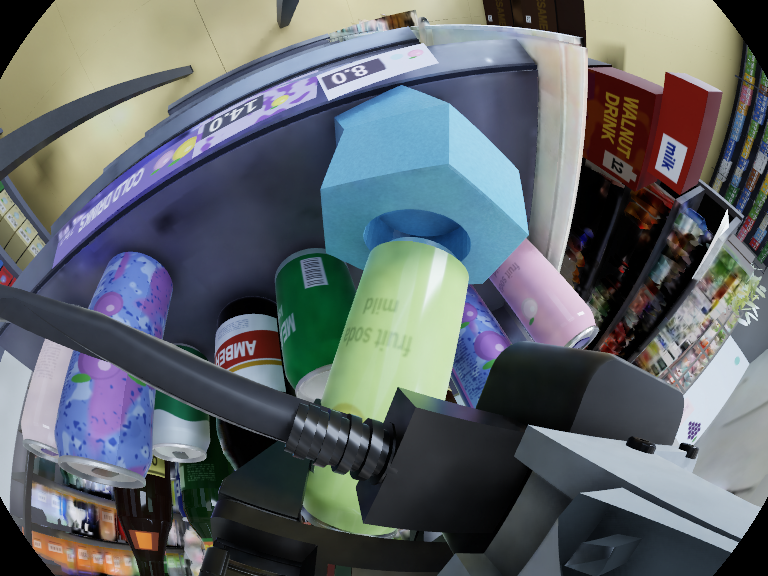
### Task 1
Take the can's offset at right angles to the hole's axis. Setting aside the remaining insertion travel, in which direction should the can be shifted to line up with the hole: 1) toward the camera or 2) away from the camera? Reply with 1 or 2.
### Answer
1
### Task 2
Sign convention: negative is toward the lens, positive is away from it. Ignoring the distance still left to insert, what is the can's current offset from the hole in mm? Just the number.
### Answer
11
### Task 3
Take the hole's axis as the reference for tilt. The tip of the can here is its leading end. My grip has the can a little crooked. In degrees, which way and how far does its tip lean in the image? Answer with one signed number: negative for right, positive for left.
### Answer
-7°
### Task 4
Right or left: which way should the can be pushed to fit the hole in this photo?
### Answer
It should be pushed to the left.
